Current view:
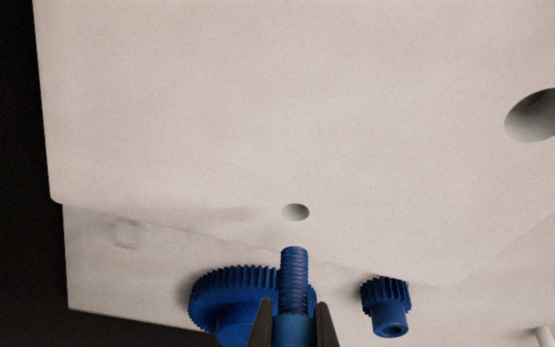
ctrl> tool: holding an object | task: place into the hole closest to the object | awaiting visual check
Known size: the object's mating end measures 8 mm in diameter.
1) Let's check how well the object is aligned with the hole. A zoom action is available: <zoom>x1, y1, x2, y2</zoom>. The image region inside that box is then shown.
<zoom>170, 127, 390, 347</zoom>
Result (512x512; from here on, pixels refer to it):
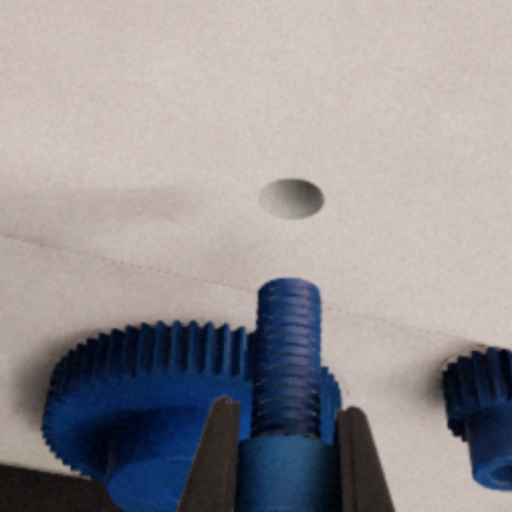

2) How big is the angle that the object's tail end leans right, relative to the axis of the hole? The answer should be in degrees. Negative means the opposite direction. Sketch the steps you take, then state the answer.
Leading end at (289, 293)
20 mm back along its center line: (285, 454)
If it were straight, that would be at (288, 449)
The difference has a component of 3.6 px left
At about 9.1 px/mm, that's 3.6 / 9.1 = 0.4 mm
Its tail end leans asin(0.4 / 20) = 1° that way, so its leading end points right
Answer: -1

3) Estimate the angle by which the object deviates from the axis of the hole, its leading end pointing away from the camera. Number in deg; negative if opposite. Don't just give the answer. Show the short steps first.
If it were straight, the object would be seen about 56° from end-on
It's seen about 61° from end-on
Its tail end leans 61 - 56 = 5° away from the camera, so its leading end points toward the camera
Answer: -5

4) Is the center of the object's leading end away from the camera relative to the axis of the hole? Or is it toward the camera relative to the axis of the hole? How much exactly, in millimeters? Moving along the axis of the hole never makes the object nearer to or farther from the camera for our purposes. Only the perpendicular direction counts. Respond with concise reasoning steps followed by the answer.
Leading end at (289, 293), hole at (290, 200)
Gap along the axis ≈ 16.5 mm
Pushed straight in, it lands at (290, 192)
Its miss has a component of 8.5 px toward the camera
Scale that way ≈ 4.63 px/mm
Offset = 8.5 / 4.63 = 1.8 mm
Answer: toward, 1.8 mm

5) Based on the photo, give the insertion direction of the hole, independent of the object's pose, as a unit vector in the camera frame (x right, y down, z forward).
[0.04, -0.71, 0.71]
